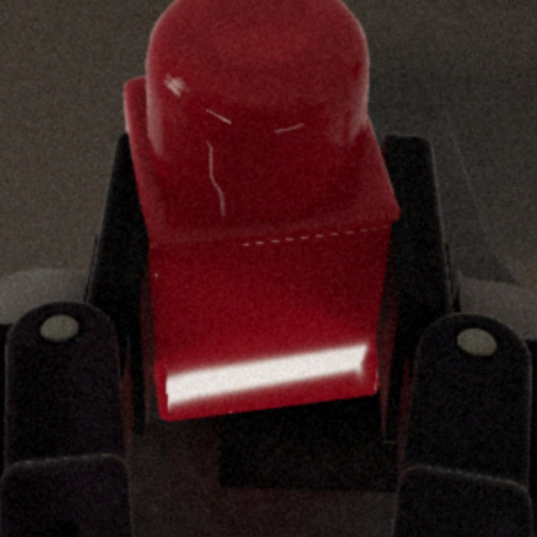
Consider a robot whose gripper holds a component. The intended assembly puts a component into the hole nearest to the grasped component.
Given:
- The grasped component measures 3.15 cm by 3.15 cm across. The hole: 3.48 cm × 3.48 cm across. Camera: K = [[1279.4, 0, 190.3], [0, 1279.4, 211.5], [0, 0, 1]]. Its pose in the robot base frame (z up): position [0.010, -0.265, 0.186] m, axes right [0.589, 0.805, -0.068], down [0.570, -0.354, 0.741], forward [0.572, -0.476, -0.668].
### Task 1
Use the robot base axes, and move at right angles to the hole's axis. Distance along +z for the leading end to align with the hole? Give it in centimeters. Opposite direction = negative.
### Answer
0.2
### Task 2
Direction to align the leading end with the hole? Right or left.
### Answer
right
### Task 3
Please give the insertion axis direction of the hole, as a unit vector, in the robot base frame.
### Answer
[0.82, -0.58, 0.00]
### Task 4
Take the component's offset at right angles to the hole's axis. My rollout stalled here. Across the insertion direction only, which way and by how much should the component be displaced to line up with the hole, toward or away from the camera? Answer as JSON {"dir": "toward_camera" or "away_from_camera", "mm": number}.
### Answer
{"dir": "toward_camera", "mm": 1}
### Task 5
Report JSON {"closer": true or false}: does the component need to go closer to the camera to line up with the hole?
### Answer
{"closer": true}
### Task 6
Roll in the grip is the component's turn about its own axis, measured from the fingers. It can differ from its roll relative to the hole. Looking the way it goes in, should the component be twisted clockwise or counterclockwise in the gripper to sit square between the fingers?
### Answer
It should be twisted clockwise in the gripper.
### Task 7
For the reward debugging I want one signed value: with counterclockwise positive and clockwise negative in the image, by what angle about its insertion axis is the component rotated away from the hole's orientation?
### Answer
11°
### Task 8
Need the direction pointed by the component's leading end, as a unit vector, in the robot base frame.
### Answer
[0.82, -0.57, 0.00]
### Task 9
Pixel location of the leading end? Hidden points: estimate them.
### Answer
(252, 321)
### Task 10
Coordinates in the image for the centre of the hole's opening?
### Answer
(333, 391)
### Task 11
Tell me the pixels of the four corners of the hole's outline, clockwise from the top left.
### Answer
(225, 300), (437, 306), (456, 495), (218, 487)
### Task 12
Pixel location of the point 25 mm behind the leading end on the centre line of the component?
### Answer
(254, 208)
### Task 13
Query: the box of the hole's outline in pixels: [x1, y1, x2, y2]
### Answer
[218, 300, 456, 495]
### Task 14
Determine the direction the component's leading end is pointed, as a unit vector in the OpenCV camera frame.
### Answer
[0.02, 0.67, 0.74]
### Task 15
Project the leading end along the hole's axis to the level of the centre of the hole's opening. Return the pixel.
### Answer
(251, 377)
